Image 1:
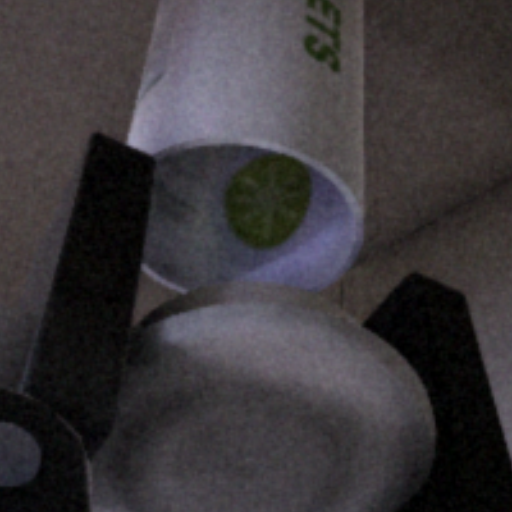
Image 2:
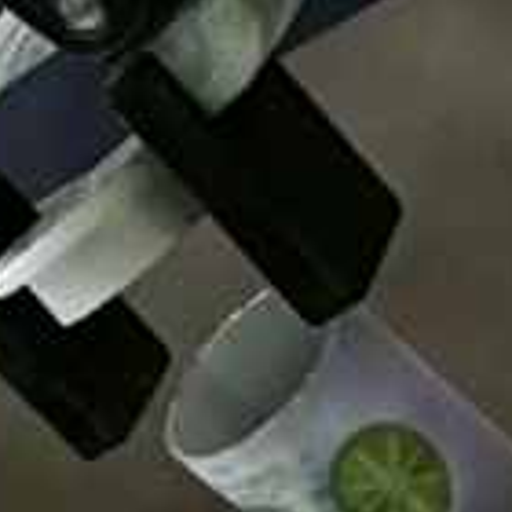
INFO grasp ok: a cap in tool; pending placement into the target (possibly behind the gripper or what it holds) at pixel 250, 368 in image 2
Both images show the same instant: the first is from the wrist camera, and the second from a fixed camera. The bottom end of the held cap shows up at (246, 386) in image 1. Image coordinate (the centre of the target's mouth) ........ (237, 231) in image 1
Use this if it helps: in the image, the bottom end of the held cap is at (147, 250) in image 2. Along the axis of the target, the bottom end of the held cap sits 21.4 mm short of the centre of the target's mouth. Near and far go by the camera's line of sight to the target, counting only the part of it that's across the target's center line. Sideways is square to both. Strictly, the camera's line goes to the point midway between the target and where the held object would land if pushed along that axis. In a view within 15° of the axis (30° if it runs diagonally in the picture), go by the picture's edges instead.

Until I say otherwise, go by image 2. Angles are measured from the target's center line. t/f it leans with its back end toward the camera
false
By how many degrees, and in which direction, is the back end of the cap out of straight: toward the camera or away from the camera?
14°, away from the camera
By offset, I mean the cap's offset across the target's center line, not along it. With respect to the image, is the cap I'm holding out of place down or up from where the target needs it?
up
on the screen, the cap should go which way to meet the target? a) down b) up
a
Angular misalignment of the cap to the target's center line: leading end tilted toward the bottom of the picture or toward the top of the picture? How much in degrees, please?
9° down
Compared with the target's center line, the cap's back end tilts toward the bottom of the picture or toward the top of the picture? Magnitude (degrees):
9° up
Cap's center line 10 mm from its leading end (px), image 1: (249, 460)
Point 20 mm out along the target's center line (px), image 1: (221, 375)
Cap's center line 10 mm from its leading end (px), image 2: (94, 188)
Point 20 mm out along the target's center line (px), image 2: (139, 274)
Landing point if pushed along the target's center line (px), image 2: (265, 351)
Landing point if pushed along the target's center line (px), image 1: (260, 230)
